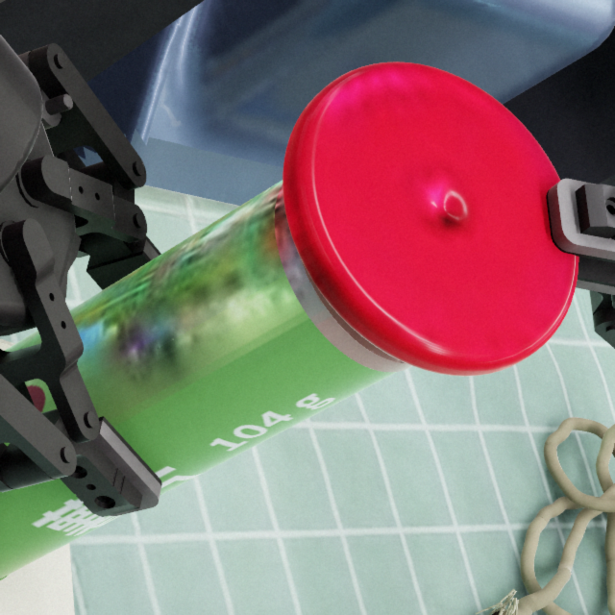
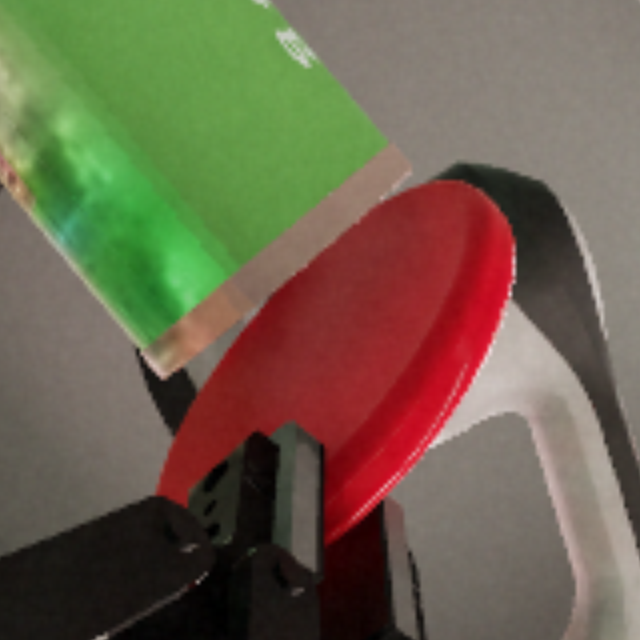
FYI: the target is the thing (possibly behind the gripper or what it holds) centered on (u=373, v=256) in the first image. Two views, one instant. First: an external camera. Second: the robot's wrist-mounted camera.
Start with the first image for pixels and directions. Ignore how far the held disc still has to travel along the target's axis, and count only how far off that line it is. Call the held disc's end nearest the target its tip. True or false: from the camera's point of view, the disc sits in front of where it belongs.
False

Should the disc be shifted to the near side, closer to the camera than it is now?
Yes

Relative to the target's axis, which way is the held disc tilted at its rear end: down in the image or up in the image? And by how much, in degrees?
6° up

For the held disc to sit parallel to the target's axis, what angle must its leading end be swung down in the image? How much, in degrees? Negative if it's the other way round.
-6

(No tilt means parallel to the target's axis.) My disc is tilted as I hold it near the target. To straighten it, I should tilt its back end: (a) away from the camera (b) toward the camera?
a

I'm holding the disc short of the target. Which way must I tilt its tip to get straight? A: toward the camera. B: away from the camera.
A
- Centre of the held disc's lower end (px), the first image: (424, 224)
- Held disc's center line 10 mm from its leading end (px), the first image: (442, 209)
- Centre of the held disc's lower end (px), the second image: (300, 356)
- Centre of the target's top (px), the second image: (287, 272)
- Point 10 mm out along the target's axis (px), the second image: (318, 309)
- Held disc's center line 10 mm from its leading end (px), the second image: (335, 385)
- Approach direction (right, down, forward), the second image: [-0.64, -0.76, -0.08]
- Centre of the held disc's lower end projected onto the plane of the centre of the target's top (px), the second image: (254, 301)
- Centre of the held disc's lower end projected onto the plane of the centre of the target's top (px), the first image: (388, 244)
